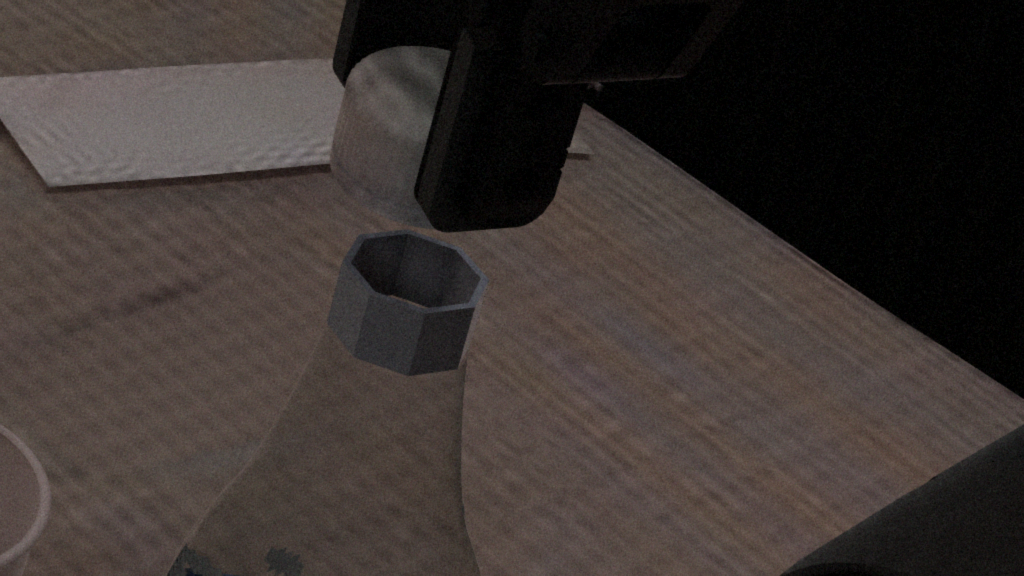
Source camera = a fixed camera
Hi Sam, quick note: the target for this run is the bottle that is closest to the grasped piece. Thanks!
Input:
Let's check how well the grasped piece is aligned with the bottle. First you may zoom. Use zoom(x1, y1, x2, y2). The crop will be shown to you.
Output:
zoom(290, 120, 580, 410)
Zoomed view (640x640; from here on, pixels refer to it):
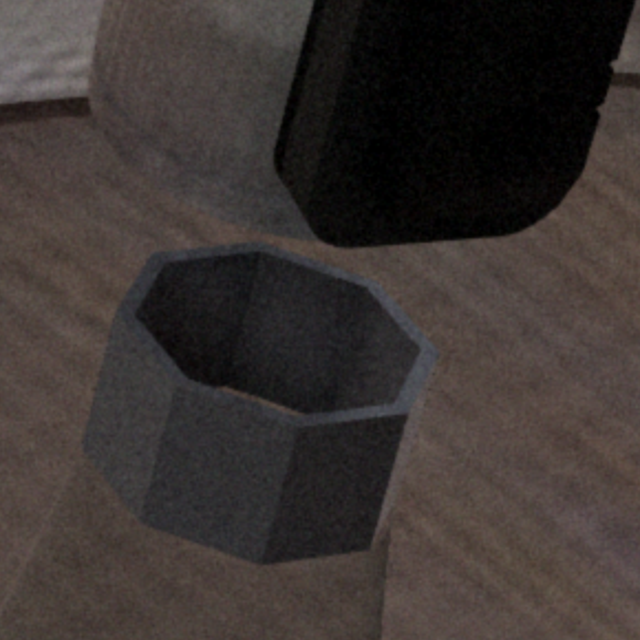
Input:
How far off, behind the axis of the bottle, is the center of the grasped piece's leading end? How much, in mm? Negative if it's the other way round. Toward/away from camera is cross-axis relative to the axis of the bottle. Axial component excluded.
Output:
+3.4
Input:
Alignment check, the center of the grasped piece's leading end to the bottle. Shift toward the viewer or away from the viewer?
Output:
Toward
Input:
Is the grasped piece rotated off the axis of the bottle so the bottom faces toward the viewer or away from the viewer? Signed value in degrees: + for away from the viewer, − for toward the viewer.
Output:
+4
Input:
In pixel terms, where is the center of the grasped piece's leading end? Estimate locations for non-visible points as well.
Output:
(284, 120)
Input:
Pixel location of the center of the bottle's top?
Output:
(278, 332)
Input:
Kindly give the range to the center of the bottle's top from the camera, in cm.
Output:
49.3 cm
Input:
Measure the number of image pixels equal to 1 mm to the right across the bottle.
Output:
12.7
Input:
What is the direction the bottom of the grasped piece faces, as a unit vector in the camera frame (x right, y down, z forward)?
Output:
[-0.23, 0.78, 0.58]
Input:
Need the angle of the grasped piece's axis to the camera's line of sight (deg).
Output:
56 degrees
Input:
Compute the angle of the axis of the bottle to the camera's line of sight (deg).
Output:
58 degrees
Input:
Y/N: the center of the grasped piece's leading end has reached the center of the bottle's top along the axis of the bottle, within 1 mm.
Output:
No
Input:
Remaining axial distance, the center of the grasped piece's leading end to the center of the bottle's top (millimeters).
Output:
16.8 mm
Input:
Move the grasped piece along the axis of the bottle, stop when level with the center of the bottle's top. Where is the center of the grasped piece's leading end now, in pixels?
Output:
(237, 298)
